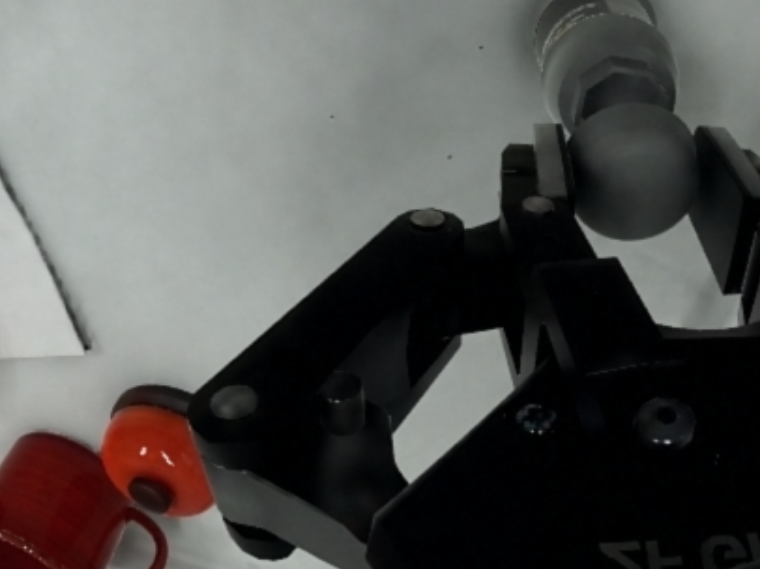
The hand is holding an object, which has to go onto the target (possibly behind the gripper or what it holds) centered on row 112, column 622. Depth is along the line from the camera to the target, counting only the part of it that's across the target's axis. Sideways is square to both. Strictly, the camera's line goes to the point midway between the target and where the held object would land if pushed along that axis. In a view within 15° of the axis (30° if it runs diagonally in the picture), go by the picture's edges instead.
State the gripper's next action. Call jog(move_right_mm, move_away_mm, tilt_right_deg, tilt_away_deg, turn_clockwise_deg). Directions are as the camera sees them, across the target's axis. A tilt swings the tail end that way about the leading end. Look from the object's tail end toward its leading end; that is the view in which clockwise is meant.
jog(2.7, -2.5, 2, -6, 0)
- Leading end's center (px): [629, 163]
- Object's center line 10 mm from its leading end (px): [635, 189]
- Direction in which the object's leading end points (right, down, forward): [0.07, -0.48, 0.88]
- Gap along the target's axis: 21.6 mm
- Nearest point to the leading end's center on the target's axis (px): [637, 150]
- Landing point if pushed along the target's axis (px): [615, 125]
